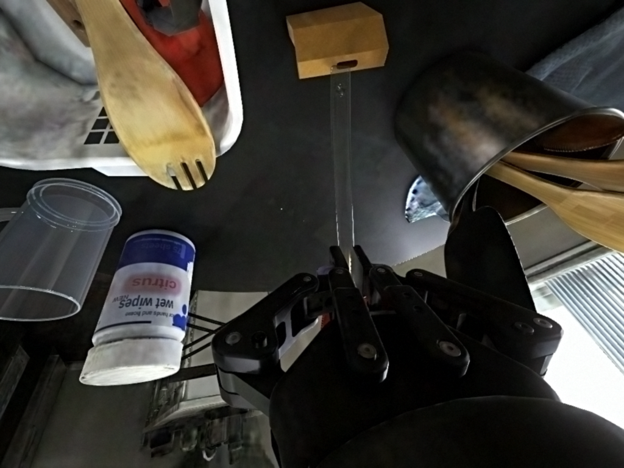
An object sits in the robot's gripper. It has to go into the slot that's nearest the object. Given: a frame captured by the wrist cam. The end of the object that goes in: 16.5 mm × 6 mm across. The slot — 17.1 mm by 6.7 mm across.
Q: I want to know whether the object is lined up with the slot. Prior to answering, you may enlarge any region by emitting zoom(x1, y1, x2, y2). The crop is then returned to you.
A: zoom(300, 30, 400, 130)
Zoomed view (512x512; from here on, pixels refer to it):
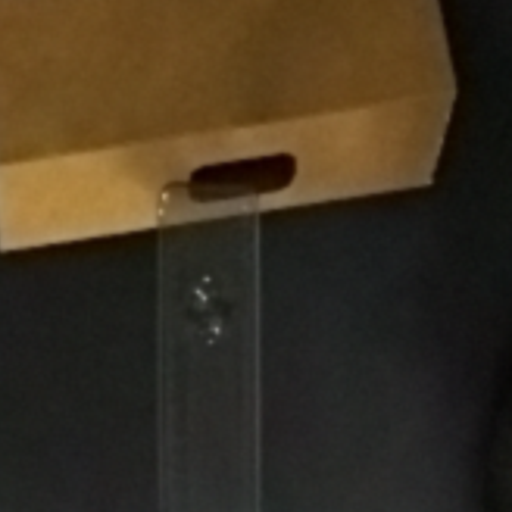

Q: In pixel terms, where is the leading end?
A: (208, 192)

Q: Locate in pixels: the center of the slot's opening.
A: (241, 178)

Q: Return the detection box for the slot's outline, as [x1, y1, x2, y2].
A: [187, 153, 296, 202]

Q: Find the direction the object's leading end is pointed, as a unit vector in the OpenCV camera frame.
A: [-0.01, -0.99, 0.10]

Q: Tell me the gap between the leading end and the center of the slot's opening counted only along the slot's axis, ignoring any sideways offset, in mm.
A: 1.5 mm

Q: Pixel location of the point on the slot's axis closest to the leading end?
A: (243, 186)

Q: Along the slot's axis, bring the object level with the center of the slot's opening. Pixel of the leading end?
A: (207, 184)

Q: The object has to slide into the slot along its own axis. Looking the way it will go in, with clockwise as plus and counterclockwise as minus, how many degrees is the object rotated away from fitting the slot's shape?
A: +7.4°

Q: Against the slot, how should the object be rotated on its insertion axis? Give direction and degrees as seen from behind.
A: Anticlockwise 7.4°

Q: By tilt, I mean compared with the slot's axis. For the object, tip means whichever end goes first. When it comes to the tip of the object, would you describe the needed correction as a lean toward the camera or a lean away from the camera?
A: Away

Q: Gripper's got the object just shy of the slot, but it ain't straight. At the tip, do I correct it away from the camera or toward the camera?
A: Away

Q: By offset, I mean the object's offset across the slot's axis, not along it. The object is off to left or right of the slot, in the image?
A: Left

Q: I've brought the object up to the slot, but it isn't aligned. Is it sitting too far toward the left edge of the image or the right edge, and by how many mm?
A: The left edge, 5.4 mm

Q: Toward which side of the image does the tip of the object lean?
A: Right

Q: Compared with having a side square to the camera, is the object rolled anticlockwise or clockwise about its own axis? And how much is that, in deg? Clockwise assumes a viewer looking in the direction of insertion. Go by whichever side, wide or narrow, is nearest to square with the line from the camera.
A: clockwise, 11.9°
